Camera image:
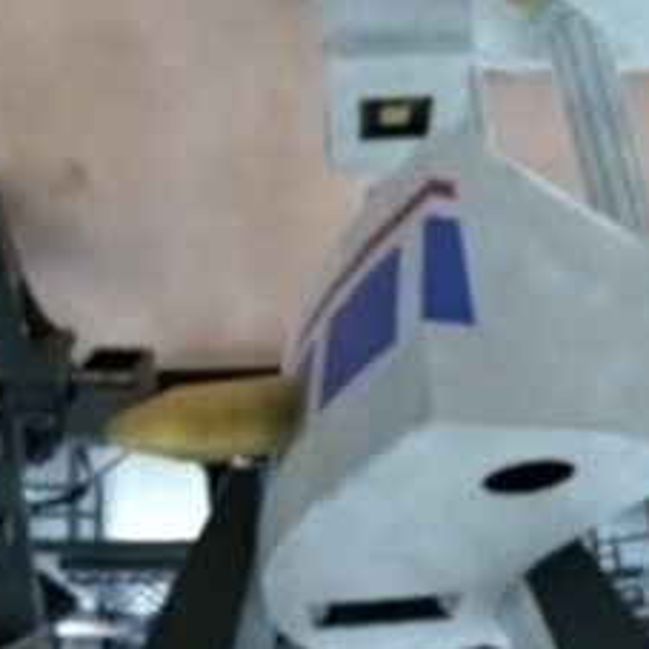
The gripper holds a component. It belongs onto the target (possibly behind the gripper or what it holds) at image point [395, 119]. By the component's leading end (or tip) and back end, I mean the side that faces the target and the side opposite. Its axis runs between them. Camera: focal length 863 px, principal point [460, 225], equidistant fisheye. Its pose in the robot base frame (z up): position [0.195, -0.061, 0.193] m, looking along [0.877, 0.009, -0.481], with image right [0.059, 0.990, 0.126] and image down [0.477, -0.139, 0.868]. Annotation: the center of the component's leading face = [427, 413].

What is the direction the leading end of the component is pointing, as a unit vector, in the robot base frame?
[0.16, -0.01, -0.99]
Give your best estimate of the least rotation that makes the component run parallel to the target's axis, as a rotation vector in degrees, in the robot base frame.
[0, 9, 0]
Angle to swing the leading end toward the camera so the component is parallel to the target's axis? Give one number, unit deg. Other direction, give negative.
9
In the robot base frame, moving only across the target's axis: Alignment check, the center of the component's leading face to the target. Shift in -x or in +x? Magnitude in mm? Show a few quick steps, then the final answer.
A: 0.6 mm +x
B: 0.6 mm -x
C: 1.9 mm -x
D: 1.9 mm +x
Move right ≈ 0.2 mm, along [0.06, 1.00, 0.00]
Move away from the camera ≈ -1.9 mm, along [1.00, -0.06, 0.00]
x: 0.2 × 0.06 + -1.9 × 1.0 = -1.9 mm
Answer: C
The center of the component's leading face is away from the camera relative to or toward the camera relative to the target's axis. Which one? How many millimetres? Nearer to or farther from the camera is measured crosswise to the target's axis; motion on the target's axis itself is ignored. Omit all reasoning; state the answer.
1.9 mm away
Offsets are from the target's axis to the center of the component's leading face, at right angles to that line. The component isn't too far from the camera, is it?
Yes, it is.
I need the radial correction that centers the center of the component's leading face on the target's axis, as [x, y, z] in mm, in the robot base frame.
[-1.9, 0.3, 0.0]
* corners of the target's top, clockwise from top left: [321, 57], [475, 50], [456, 170], [329, 178]
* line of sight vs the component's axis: 64°
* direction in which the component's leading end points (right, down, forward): [-0.12, -0.78, 0.62]
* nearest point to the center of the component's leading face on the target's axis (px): [428, 409]
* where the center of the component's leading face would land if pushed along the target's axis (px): [395, 126]
